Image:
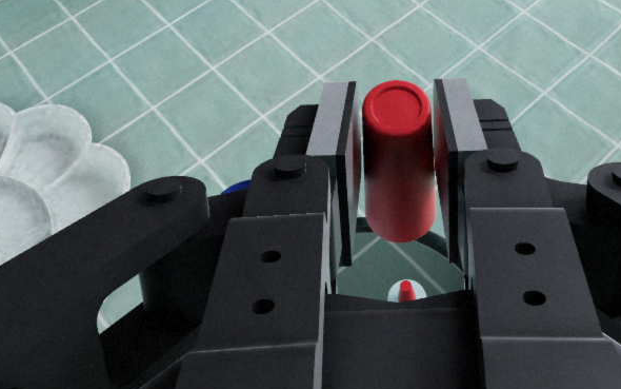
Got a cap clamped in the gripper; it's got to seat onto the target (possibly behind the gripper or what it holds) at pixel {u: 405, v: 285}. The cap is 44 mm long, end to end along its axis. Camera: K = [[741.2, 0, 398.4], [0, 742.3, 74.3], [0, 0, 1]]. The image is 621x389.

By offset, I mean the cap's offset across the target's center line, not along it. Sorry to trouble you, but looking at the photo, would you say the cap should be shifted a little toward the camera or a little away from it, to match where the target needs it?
toward

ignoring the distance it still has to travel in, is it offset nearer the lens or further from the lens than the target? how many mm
further from the lens, 8 mm

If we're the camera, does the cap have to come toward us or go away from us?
toward us

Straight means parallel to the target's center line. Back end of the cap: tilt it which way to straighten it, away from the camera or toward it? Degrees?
Away from the camera, 4.1°

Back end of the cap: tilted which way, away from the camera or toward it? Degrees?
Toward the camera, 4.1°
